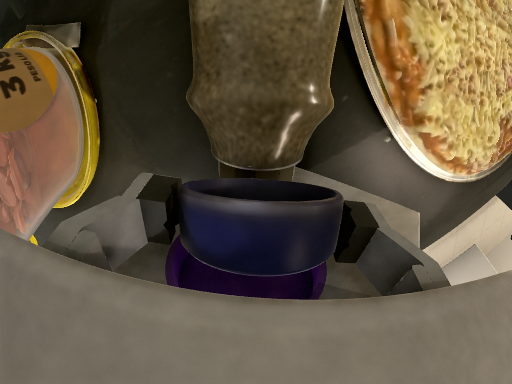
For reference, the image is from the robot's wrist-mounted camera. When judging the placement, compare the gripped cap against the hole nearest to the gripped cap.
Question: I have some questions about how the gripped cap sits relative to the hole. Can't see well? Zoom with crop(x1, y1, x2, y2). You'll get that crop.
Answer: crop(110, 120, 370, 380)
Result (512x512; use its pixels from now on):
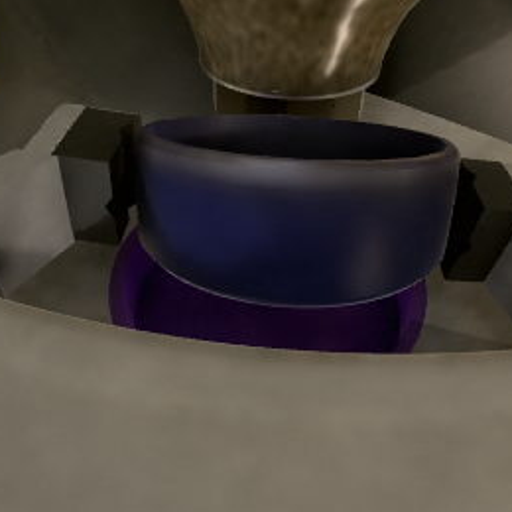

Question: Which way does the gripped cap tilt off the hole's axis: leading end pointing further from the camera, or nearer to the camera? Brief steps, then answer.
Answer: If it were straight, the gripped cap would be seen about 45° from end-on
It's seen about 69° from end-on
Its rear end leans 69 - 45 = 24° further from the camera, so its leading end points nearer to the camera
So: nearer

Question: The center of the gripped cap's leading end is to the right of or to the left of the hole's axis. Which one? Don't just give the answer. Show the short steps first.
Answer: Leading end at (292, 236), hole at (268, 270)
Gap along the axis ≈ 11.2 mm
Pushed straight in, it lands at (289, 274)
Its miss has a component of 21.7 px to the right
Scale that way ≈ 4.87 px/mm
Offset = 21.7 / 4.87 = 4.5 mm
So: right

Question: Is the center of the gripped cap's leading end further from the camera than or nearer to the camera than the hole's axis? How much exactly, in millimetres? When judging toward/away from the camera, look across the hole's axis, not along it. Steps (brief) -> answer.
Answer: Leading end at (292, 236), hole at (268, 270)
Gap along the axis ≈ 11.2 mm
Pushed straight in, it lands at (289, 274)
Its miss has a component of 2.6 px nearer to the camera
Scale that way ≈ 3.67 px/mm
Offset = 2.6 / 3.67 = 0.7 mm
So: nearer, 0.7 mm

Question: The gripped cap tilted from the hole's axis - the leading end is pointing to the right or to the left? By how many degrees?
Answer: left, 1°
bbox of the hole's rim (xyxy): [123, 181, 413, 406]
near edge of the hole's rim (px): (259, 406)
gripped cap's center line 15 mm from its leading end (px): (296, 158)
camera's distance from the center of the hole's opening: 9.2 cm
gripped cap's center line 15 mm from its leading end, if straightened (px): (296, 173)
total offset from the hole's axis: 4.5 mm
